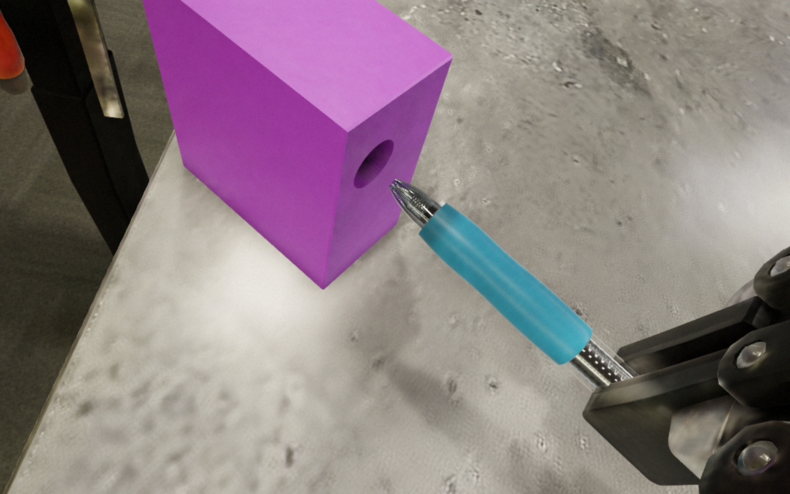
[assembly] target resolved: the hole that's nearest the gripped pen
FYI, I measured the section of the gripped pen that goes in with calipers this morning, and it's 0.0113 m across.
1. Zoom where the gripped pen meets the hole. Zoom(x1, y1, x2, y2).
zoom(320, 100, 540, 320)
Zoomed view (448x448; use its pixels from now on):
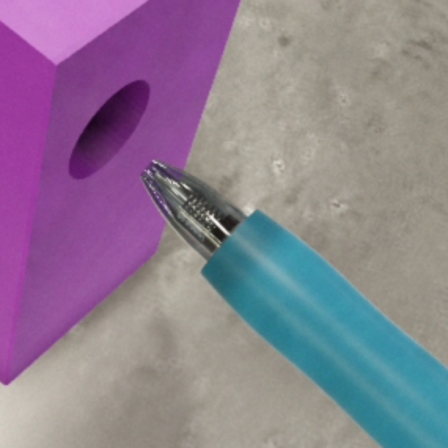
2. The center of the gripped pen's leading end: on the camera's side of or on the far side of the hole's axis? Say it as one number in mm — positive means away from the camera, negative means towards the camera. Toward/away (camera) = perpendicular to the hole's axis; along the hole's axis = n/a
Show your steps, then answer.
Leading end at (148, 168), hole at (109, 130)
Gap along the axis ≈ 5.8 mm
Pushed straight in, it lands at (110, 137)
Its miss has a component of 4.4 px away from the camera
Scale that way ≈ 3.03 px/mm
Offset = 4.4 / 3.03 = 1.5 mm
=> 1.5
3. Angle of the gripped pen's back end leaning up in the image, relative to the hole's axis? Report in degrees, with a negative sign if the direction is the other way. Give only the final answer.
-3
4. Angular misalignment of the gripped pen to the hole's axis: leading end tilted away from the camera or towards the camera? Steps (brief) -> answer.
If it were straight, the gripped pen would be seen about 73° from end-on
It's seen about 80° from end-on
Its back end leans 80 - 73 = 7° away from the camera, so its leading end points towards the camera
=> towards
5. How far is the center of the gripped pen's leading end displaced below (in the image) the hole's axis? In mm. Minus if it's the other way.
0.6
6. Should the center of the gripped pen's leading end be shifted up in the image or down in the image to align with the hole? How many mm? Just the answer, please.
up, 0.6 mm
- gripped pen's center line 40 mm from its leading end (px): (420, 410)
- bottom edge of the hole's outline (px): (72, 178)
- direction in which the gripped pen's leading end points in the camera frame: [-0.74, -0.67, 0.10]
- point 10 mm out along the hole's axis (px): (177, 184)
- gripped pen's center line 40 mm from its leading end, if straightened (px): (436, 398)
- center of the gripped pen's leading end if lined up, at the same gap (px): (148, 161)
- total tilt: 7°
